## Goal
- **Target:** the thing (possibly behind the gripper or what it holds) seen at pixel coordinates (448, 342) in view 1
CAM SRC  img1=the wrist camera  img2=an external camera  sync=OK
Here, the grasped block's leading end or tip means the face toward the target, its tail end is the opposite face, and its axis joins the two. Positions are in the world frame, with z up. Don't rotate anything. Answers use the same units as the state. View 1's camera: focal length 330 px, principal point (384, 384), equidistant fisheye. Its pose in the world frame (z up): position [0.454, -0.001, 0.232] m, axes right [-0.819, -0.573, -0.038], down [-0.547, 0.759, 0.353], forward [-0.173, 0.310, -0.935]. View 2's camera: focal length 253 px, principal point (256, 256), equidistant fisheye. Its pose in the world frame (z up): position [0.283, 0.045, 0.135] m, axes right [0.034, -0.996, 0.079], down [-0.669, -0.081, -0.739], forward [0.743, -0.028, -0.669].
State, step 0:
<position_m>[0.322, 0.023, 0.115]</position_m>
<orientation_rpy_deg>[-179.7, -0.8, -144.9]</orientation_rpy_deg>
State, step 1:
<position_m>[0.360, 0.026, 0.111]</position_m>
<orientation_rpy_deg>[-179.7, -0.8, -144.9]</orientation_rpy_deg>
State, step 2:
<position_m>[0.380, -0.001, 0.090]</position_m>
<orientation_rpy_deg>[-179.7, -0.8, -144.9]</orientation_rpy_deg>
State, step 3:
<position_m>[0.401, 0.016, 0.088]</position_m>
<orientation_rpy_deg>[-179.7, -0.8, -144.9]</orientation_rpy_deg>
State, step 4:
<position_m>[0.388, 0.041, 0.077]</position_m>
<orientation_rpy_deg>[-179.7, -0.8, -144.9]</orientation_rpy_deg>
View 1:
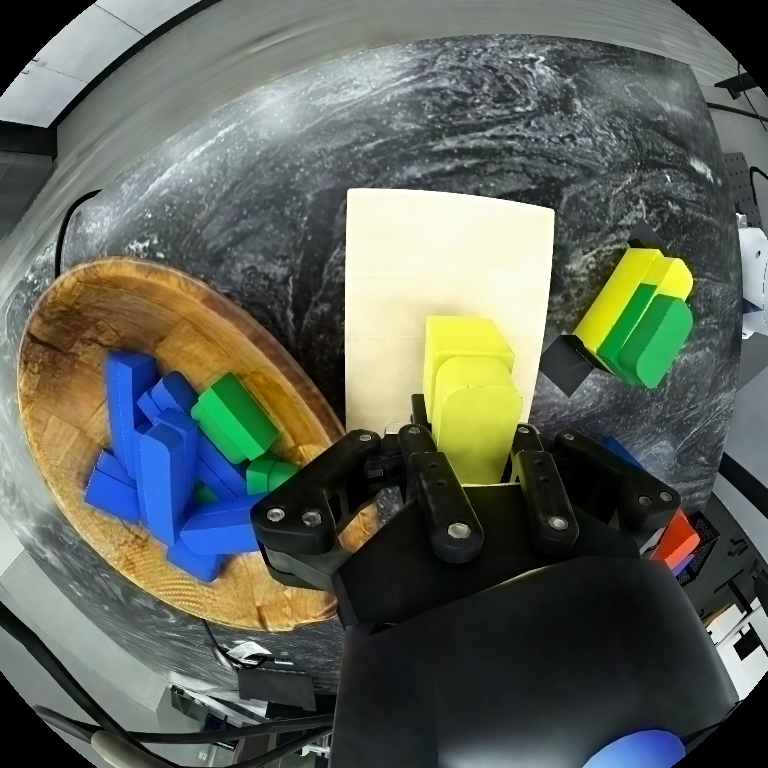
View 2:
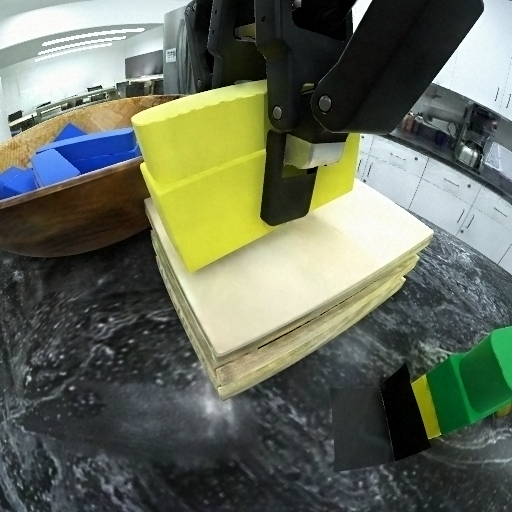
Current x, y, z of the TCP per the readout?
[0.388, 0.041, 0.077]

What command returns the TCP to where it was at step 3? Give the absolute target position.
[0.401, 0.016, 0.088]

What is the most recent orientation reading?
[-179.7, -0.8, -144.9]
